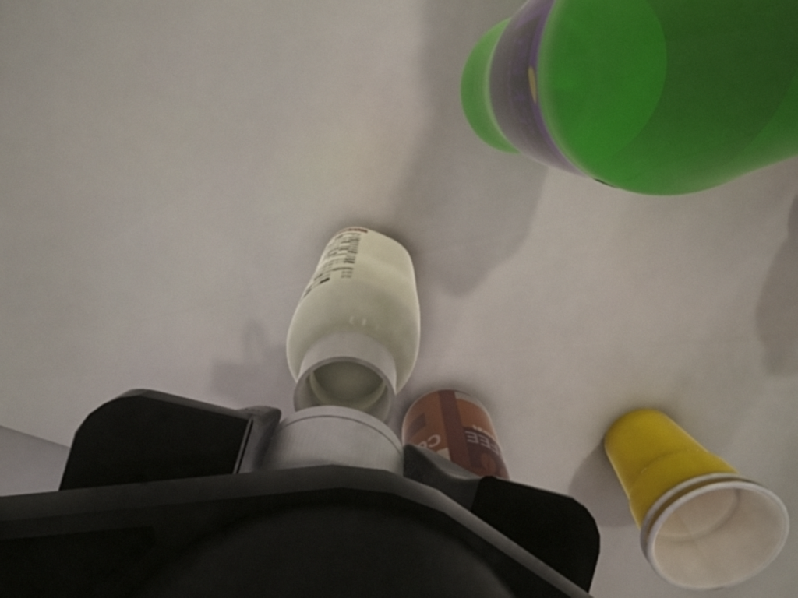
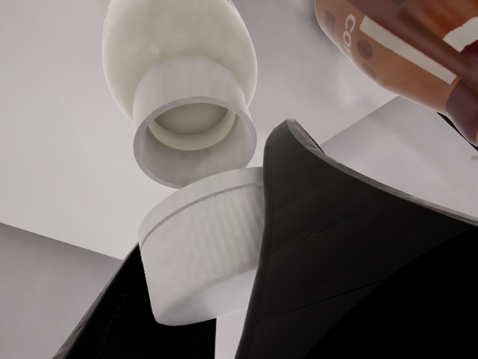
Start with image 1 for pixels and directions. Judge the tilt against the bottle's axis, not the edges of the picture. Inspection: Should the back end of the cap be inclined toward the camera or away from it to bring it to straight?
The back end should be inclined 11° toward the camera.

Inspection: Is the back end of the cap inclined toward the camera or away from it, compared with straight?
The back end is inclined 11° away from the camera.

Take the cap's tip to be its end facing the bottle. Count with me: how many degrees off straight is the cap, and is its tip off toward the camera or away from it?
11 degrees, toward the camera.

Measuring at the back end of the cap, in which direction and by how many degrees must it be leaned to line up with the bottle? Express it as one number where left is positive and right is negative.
-2°

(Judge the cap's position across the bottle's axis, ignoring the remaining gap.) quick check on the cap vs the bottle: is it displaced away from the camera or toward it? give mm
away from the camera, 4 mm
